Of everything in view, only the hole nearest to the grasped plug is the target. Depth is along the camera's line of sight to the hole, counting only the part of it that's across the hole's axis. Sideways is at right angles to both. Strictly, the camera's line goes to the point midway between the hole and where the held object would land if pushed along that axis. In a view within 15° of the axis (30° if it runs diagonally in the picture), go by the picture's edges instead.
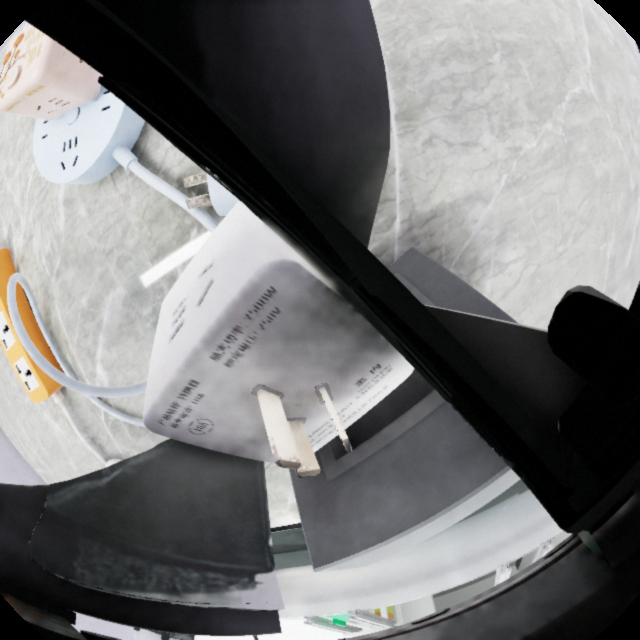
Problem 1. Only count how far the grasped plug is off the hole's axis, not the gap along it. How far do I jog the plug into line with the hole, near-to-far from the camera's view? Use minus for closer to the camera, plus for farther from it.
-4 mm
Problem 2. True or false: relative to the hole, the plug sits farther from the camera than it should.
True
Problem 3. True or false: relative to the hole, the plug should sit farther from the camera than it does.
False
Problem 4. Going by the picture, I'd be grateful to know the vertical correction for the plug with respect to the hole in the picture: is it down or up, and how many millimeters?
Up, 12 mm
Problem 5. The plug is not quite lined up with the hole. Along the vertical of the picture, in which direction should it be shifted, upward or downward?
Upward
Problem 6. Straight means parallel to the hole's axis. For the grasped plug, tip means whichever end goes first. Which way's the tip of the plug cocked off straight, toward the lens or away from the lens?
Away
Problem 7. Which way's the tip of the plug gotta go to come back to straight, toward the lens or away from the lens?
Toward
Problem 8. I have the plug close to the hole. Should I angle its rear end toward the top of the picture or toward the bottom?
Top
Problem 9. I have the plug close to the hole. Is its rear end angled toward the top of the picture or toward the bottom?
Bottom
